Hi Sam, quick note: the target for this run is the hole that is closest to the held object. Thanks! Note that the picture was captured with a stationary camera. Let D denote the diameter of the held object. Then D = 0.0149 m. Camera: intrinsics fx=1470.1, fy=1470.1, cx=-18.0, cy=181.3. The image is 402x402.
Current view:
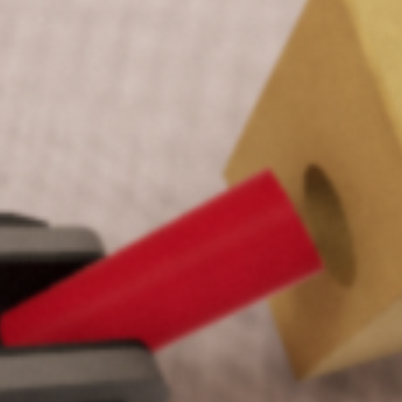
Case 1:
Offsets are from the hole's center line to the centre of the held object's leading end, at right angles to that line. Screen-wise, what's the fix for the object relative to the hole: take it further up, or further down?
Take it further down on the screen.

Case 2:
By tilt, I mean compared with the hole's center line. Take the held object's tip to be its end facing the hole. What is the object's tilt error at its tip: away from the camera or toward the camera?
The tip is off by 12° toward the camera.

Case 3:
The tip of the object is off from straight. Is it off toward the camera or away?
toward

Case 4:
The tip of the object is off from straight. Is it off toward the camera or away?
toward

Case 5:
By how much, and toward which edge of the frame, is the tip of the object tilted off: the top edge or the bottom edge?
12° toward the top edge

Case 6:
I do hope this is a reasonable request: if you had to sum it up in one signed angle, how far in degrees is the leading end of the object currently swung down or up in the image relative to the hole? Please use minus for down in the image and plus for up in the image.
+12°

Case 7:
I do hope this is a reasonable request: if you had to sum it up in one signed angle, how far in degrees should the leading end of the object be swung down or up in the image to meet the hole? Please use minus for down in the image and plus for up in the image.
-12°
